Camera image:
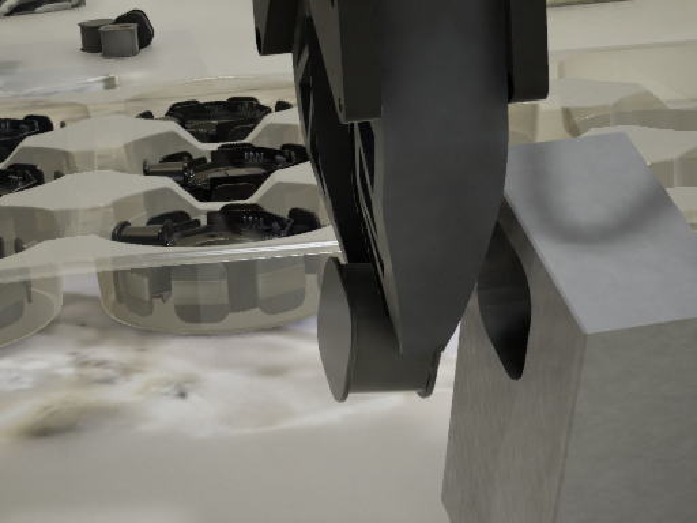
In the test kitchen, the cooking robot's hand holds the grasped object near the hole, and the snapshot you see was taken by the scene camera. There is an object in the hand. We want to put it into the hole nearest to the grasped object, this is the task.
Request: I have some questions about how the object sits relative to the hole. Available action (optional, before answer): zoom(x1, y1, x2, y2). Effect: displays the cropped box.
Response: zoom(210, 130, 550, 470)
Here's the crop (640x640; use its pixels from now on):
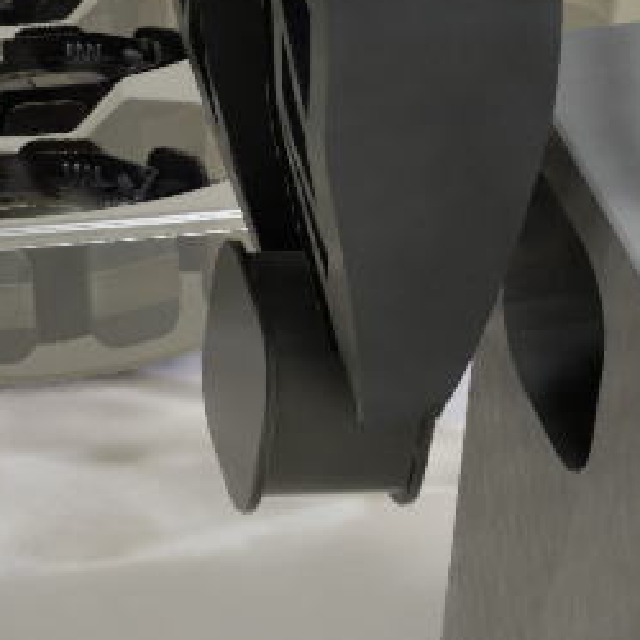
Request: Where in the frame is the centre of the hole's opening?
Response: [551, 318]
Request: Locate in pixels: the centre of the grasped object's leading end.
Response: [410, 368]
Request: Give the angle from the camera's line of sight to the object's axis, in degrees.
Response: 73
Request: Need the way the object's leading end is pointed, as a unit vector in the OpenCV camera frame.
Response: [0.97, -0.04, 0.25]
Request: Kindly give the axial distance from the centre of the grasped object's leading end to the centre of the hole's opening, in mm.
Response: 14.2
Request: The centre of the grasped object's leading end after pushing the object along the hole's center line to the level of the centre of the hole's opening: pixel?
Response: [527, 351]
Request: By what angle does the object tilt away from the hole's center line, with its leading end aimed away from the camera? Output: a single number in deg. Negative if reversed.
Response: 1
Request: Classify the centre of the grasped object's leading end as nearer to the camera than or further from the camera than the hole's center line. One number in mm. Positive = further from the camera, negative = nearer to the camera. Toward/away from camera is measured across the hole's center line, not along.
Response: 10.6
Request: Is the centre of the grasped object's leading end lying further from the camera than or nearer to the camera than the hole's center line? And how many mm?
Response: 10.6 mm further
